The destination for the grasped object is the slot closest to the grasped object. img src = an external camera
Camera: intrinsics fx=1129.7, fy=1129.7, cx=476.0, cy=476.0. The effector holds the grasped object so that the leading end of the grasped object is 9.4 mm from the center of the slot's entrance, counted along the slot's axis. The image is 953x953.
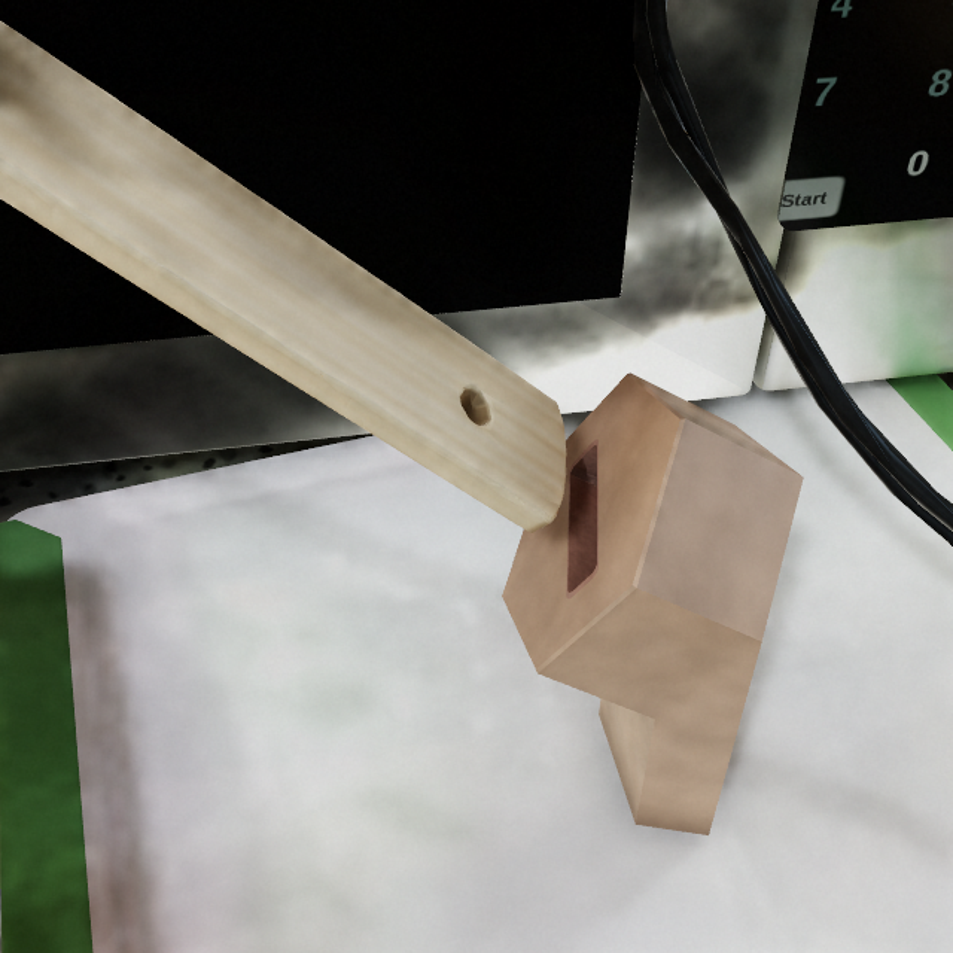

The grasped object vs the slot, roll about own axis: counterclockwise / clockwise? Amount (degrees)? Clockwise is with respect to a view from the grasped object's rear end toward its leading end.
5 degrees clockwise

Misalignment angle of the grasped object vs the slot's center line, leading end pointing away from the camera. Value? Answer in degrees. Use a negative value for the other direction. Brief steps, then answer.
If it were straight, the grasped object would be seen about 68° from end-on
It's seen about 57° from end-on
Its rear end leans 68 - 57 = 11° closer to the camera, so its leading end points farther from the camera
Final answer: 11

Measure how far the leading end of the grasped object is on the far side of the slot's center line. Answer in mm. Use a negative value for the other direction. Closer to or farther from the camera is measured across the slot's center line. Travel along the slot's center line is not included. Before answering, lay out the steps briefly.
Leading end at [557, 474], slot at [582, 516]
Gap along the axis ≈ 9.4 mm
Pushed straight in, it lands at [601, 494]
Its miss has a component of 7.6 px closer to the camera
Scale that way ≈ 2.26 px/mm
Offset = 7.6 / 2.26 = 3.4 mm
Final answer: -3.4

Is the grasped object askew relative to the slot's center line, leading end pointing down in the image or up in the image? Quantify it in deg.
7 degrees down
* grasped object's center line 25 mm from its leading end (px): [453, 405]
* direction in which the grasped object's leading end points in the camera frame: [0.73, 0.46, 0.50]
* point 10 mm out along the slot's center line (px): [536, 495]
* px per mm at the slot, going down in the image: 5.4
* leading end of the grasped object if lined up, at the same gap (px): [539, 496]
